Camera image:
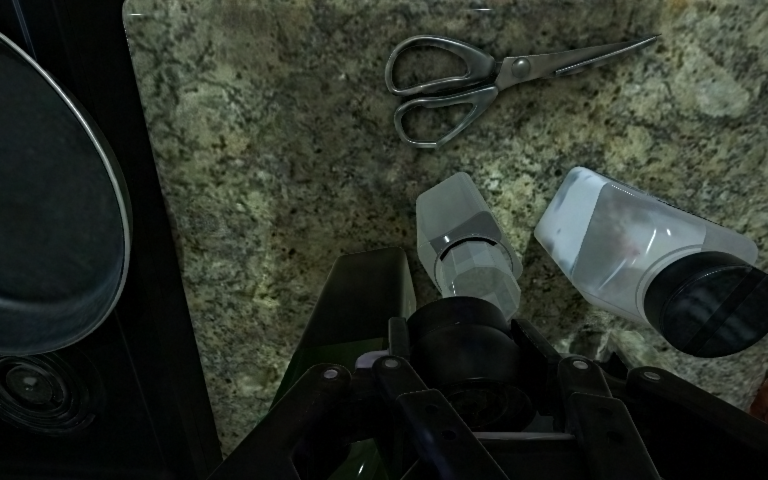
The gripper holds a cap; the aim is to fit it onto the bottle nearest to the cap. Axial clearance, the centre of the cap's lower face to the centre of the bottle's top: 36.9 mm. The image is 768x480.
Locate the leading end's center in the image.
(454,333)

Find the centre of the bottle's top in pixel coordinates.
(481,298)

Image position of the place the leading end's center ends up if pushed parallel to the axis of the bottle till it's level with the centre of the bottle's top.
(447,292)

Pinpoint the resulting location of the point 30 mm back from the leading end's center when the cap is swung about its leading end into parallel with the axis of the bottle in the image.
(462,381)

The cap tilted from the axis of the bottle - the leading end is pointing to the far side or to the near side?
Near side

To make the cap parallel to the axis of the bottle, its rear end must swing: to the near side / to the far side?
Near side

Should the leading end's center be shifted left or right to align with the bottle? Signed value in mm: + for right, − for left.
17.0

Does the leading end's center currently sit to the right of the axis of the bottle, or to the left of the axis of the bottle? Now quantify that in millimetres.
Left, 17.0 mm

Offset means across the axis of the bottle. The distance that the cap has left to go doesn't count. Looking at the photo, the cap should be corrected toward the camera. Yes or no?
No
